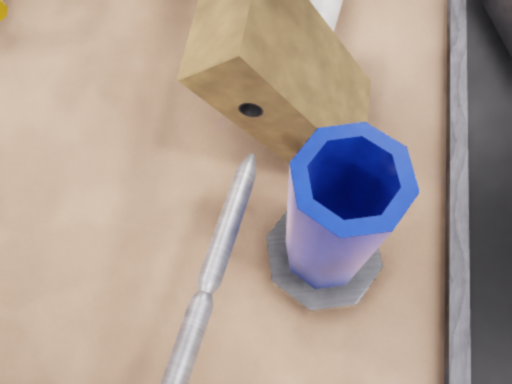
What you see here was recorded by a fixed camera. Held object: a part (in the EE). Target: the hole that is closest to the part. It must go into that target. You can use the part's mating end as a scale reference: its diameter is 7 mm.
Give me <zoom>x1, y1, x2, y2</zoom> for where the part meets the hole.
<zoom>160, 70, 330, 240</zoom>
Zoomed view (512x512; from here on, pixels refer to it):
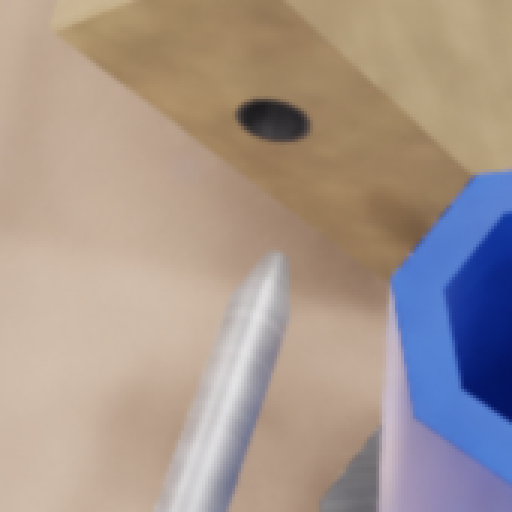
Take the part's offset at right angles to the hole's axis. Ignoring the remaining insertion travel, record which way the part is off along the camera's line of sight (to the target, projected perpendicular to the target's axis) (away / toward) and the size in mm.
Toward, 1.1 mm
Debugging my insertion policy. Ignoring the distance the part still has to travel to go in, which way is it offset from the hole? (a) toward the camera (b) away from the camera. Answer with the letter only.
a
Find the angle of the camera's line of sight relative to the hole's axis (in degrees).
59°
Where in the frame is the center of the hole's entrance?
[273, 121]
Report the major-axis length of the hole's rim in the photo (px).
65 px
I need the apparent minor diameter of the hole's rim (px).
34 px
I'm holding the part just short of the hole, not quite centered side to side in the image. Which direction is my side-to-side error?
Rightward.
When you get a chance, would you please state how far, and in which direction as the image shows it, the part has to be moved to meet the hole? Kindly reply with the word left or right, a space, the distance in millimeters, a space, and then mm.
left 3.3 mm
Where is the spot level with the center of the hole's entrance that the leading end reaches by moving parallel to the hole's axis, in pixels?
[302, 121]
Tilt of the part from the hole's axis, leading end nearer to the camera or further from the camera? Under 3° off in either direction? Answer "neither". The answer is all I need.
Further
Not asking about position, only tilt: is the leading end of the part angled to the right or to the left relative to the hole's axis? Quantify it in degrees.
Right, 7°
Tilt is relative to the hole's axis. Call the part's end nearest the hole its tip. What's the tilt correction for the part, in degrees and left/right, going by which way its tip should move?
7° left
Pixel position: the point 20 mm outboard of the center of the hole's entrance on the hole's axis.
[243, 274]
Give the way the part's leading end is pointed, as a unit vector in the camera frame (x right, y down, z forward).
[0.27, -0.86, 0.44]
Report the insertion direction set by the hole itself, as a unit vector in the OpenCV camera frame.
[0.16, -0.92, 0.35]
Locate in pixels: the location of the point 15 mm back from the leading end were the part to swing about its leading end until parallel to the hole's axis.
[254, 381]
